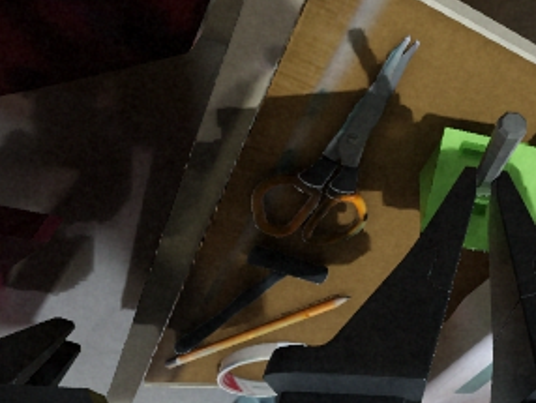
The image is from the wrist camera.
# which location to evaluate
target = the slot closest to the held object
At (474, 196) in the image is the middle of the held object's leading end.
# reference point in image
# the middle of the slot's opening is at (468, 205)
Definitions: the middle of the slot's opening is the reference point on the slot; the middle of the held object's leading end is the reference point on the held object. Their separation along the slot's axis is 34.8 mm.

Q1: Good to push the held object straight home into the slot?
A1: No. Tilt the held object's rear end 4 degrees toward the bottom of the picture, pivoting on its leading end. Turn it 10 degrees clockwise, as seen from its rear end. Then guide it straight in.
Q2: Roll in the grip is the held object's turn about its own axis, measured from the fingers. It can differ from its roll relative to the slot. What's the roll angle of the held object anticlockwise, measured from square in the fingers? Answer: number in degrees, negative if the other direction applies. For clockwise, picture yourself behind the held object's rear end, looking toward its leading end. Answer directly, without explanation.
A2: 6
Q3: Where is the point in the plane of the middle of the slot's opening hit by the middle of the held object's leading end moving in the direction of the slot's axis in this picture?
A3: (468, 204)
